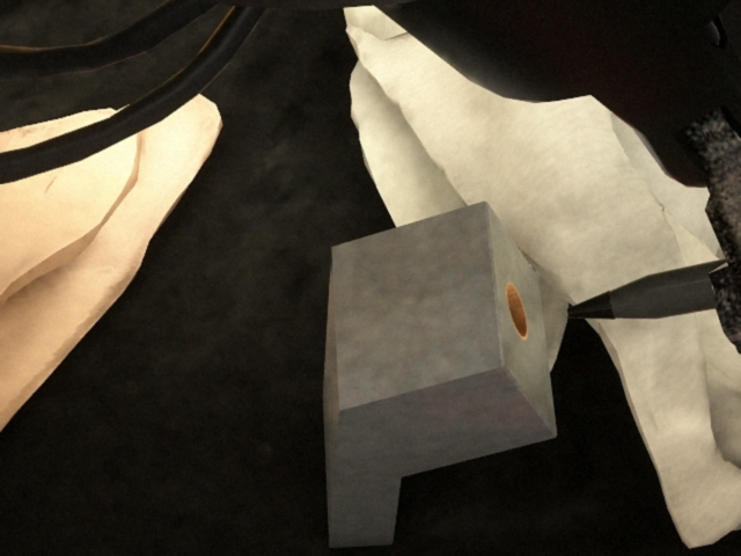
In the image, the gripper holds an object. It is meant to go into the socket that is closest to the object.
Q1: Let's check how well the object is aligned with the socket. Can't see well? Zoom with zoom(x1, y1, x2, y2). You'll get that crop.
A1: zoom(460, 160, 730, 430)
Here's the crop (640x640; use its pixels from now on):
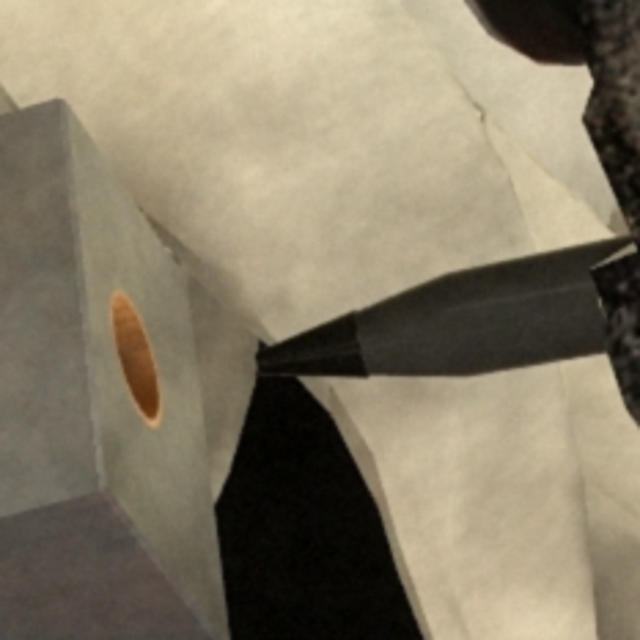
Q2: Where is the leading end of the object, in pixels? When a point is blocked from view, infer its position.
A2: (257, 363)
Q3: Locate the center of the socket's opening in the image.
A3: (136, 358)
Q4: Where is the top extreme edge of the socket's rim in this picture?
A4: (118, 296)
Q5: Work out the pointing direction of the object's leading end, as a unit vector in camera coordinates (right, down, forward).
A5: [-0.96, 0.19, 0.20]
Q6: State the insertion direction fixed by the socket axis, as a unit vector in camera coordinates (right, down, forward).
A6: [-0.91, 0.27, 0.31]
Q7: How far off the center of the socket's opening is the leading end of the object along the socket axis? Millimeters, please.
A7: 9.7 mm
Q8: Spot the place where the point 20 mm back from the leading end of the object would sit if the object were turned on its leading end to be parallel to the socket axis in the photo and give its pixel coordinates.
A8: (461, 307)
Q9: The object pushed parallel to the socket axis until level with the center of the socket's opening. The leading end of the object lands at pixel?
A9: (160, 390)
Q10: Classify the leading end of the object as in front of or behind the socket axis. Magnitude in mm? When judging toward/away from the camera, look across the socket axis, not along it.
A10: 5.7 mm behind
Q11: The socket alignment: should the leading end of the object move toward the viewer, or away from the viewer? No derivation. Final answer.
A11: toward
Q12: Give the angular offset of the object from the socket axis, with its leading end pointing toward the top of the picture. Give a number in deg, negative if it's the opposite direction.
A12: 4.5
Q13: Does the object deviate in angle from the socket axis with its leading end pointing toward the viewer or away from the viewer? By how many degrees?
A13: 6.7° toward
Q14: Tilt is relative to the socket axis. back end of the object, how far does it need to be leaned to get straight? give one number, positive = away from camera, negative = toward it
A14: -6.7°
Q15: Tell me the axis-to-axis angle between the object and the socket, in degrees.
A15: 8.1
